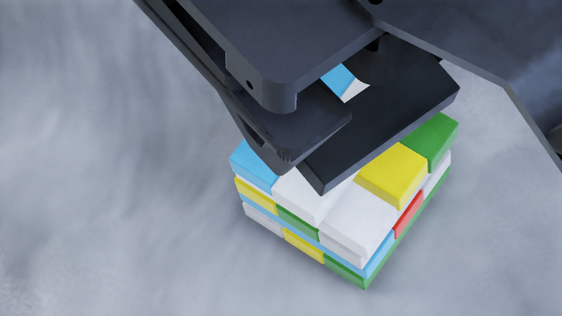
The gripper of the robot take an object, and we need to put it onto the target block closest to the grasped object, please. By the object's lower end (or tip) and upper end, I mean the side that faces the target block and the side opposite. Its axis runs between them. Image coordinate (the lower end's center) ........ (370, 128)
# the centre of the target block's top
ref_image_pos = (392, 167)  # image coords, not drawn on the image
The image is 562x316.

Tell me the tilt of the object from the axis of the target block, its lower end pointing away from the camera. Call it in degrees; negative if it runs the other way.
2.0

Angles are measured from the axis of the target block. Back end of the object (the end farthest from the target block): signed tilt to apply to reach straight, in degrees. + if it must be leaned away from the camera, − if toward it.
2.0°

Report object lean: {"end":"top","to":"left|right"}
{"end":"top","to":"right"}

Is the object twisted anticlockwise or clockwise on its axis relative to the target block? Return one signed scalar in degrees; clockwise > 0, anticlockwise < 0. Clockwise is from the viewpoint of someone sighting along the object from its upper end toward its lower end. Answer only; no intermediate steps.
15.9

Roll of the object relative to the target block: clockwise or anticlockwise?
Clockwise

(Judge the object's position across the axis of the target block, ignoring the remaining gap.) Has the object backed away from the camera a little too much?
Yes

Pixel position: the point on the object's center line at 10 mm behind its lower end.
(376, 114)

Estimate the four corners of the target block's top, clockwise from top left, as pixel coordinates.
(386, 133), (429, 159), (398, 201), (355, 174)

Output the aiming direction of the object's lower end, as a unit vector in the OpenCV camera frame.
[-0.09, 0.38, 0.92]

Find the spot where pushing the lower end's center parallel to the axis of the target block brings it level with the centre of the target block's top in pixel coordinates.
(374, 166)
